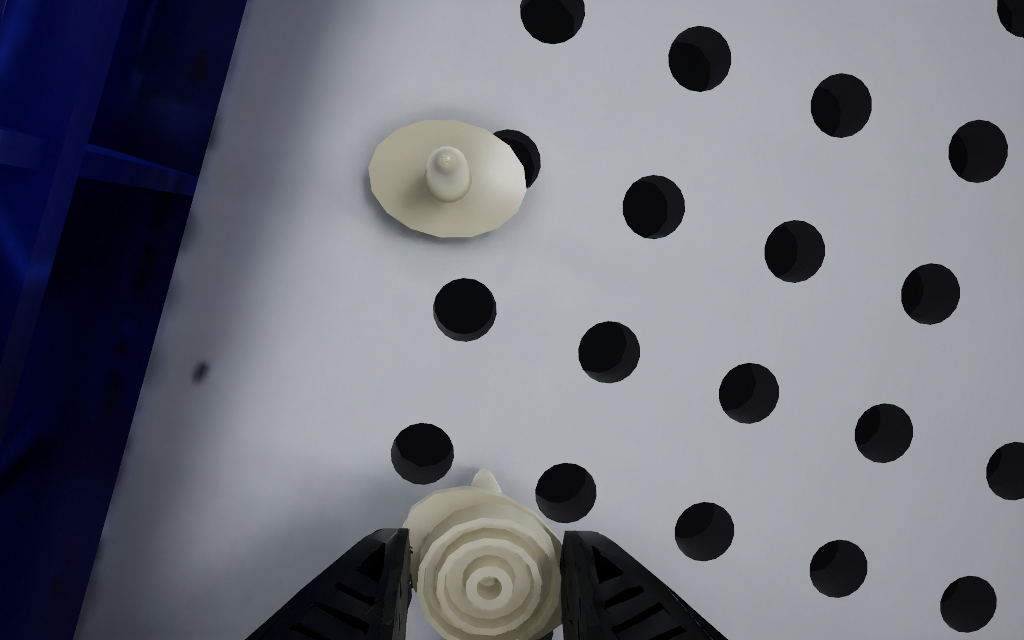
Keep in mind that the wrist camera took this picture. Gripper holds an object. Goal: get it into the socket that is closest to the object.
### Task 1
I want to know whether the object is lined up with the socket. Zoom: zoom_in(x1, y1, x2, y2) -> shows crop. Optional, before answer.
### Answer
zoom_in(340, 310, 650, 620)
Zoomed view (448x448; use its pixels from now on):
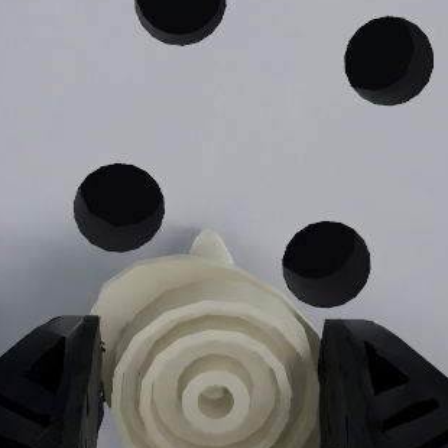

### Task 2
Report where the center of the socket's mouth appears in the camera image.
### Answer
(119, 207)

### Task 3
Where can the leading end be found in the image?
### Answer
(207, 229)

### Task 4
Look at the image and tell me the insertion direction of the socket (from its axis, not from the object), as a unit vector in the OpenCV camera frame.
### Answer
[-0.07, -0.09, 0.99]

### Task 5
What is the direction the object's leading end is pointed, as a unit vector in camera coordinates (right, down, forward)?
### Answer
[-0.05, -0.19, 0.98]

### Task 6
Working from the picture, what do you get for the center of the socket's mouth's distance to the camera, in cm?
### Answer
14.0 cm

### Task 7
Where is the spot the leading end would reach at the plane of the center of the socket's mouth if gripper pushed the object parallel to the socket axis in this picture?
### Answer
(206, 223)

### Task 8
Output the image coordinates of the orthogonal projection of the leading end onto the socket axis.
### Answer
(118, 213)

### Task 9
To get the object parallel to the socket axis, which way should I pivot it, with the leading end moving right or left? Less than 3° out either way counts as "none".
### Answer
none

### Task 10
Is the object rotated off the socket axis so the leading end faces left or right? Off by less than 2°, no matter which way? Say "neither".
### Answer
neither

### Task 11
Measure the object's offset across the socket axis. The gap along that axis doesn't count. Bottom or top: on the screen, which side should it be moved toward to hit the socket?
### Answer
top

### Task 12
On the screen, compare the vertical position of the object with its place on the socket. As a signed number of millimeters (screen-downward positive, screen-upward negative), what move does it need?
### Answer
-2 mm

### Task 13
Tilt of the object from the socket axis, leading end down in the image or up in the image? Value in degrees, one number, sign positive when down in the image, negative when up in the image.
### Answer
-5.3

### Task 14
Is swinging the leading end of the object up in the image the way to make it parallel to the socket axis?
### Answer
no
